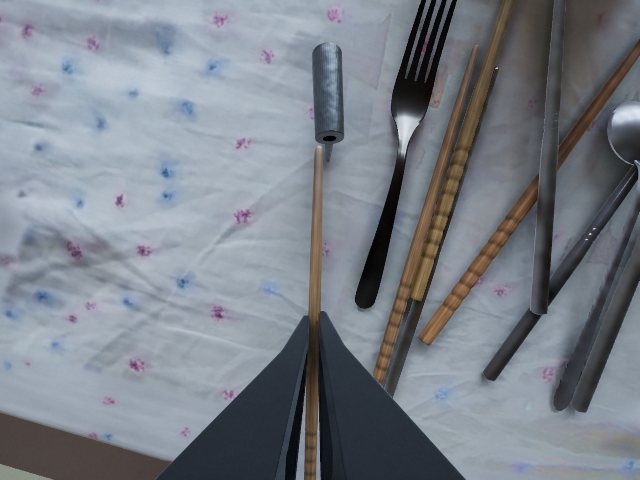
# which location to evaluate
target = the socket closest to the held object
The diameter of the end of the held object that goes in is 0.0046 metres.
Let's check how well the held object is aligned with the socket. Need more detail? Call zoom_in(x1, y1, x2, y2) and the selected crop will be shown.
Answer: zoom_in(260, 80, 370, 190)
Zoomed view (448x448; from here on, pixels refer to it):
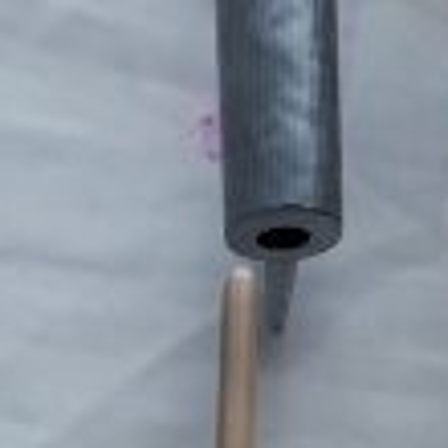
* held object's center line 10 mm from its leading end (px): (237, 366)
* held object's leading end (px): (239, 270)
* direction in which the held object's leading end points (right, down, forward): [0.03, -0.99, -0.16]
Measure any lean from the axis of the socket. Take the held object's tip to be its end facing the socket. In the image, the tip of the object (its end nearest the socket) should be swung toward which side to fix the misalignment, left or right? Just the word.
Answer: left
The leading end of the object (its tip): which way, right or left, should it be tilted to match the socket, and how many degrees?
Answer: Left, 4°
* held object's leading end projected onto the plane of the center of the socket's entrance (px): (238, 221)
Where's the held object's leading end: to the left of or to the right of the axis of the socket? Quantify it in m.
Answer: left, 0.0050 m
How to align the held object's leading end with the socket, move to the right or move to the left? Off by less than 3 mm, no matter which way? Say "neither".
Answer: right
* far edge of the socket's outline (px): (283, 250)
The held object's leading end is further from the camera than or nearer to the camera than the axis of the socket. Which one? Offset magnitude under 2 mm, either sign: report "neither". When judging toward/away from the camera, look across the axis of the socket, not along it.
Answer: nearer
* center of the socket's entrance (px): (283, 238)
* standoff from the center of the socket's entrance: 0.0052 m
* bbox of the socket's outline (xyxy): [256, 226, 311, 250]
